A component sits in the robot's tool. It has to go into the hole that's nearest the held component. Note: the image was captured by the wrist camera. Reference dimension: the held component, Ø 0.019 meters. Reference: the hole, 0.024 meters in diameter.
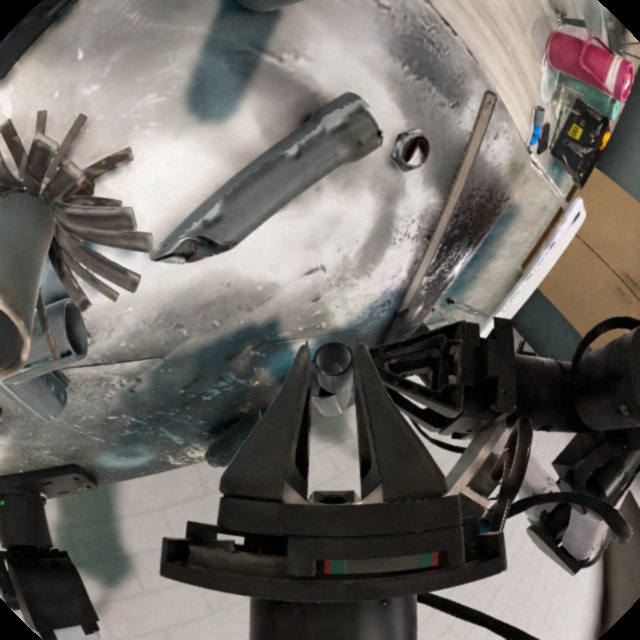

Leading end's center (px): (335,377)
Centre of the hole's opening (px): (323,377)
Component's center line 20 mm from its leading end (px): (333,361)
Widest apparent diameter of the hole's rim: 41 px
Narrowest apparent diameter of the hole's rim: 37 px
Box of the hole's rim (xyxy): [303, 358, 343, 396]
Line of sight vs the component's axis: 23 degrees
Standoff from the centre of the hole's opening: 12.7 mm
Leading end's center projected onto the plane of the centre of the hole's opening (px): (337,384)
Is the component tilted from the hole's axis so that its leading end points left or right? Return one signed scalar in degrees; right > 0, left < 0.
-4
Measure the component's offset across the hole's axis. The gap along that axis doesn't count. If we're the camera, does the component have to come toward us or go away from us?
away from us
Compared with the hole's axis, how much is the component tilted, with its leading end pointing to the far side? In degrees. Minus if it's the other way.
-1
